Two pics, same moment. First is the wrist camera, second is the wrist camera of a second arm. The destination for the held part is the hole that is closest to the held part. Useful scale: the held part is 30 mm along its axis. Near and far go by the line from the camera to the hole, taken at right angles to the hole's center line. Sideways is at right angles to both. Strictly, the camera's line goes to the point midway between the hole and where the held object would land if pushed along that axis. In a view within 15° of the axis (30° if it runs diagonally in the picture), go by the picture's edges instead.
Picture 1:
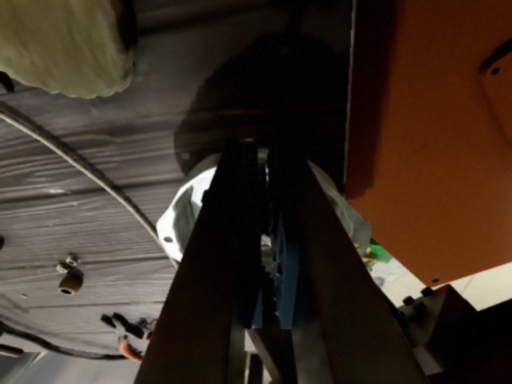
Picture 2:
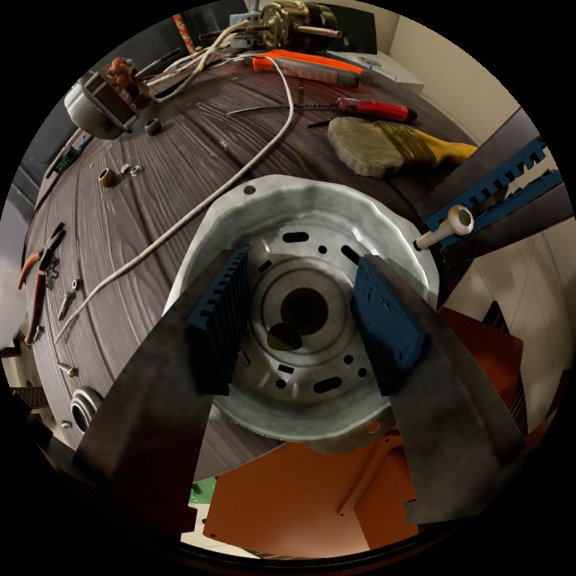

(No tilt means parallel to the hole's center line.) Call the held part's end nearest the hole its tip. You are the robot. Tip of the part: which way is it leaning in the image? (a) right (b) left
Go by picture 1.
b
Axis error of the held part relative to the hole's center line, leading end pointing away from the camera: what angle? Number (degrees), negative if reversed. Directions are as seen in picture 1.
-17.4
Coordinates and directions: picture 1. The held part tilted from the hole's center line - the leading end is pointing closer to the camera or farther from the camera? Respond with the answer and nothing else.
Closer
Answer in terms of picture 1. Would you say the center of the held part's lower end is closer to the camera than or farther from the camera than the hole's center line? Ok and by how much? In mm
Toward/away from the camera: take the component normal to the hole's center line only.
0.0 mm
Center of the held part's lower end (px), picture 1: (260, 165)
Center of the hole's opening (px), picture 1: (261, 162)
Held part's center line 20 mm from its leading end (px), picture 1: (262, 215)
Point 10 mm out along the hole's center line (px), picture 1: (260, 179)
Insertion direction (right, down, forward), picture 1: [0.05, -0.65, 0.76]
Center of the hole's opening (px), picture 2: (418, 245)
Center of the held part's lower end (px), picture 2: (420, 243)
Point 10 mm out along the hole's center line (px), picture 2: (433, 234)
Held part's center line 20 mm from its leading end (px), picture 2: (445, 228)
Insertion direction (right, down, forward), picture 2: [0.00, 0.20, 0.98]
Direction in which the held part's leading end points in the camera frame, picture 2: [0.25, 0.00, 0.97]
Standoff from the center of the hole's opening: 1.9 mm
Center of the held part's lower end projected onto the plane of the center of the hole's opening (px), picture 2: (418, 245)
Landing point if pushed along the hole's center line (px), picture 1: (260, 162)
